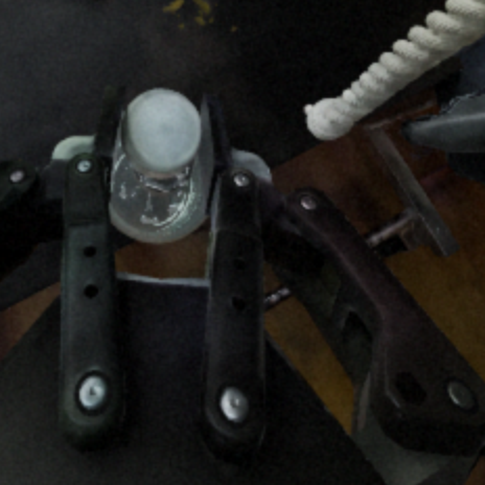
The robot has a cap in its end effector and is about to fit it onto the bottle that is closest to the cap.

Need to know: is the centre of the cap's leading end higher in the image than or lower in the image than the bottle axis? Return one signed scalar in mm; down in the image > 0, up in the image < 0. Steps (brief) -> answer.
Bottom at [160, 136], bottle at [164, 154]
Gap along the axis ≈ 2.9 mm
Pushed straight on, it lands at [159, 137]
Its miss has a component of 17.4 px up in the image
Scale that way ≈ 2.83 px/mm
Offset = 17.4 / 2.83 = 6.1 mm
Answer: -6.1

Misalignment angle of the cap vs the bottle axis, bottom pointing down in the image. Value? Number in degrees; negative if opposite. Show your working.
Bottom at [160, 136]
10 mm back along its center line: [161, 129]
If it were straight, that would be at [161, 132]
The difference has a component of 3.1 px up in the image
At about 2.94 px/mm, that's 3.1 / 2.94 = 1.1 mm
Its back end leans asin(1.1 / 10) = 6° that way, so its bottom points down in the image
Answer: +6

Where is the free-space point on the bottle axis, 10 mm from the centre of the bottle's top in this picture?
[166, 151]

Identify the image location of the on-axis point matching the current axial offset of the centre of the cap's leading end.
[165, 154]
